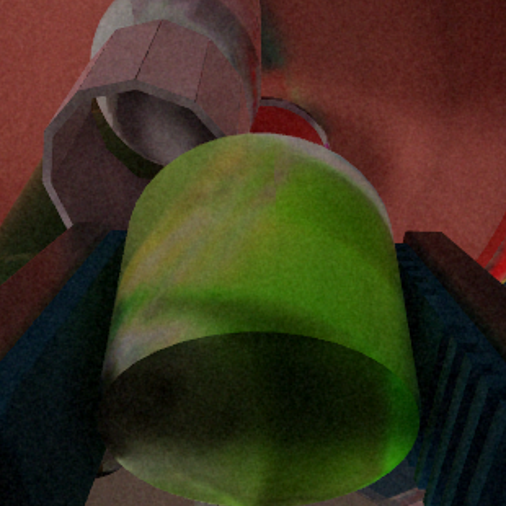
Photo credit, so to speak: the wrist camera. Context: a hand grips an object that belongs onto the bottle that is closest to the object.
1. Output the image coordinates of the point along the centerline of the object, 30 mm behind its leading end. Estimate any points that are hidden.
(258, 415)
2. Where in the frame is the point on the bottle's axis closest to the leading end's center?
(131, 238)
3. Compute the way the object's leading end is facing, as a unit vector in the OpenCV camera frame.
[0.01, -0.77, 0.64]
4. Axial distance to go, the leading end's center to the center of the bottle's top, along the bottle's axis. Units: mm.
14.5 mm
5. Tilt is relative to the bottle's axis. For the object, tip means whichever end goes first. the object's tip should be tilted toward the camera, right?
no
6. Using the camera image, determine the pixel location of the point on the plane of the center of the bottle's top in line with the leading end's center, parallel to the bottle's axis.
(260, 209)
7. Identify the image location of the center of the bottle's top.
(145, 189)
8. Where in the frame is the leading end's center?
(259, 258)
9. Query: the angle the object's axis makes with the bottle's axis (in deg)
2 deg
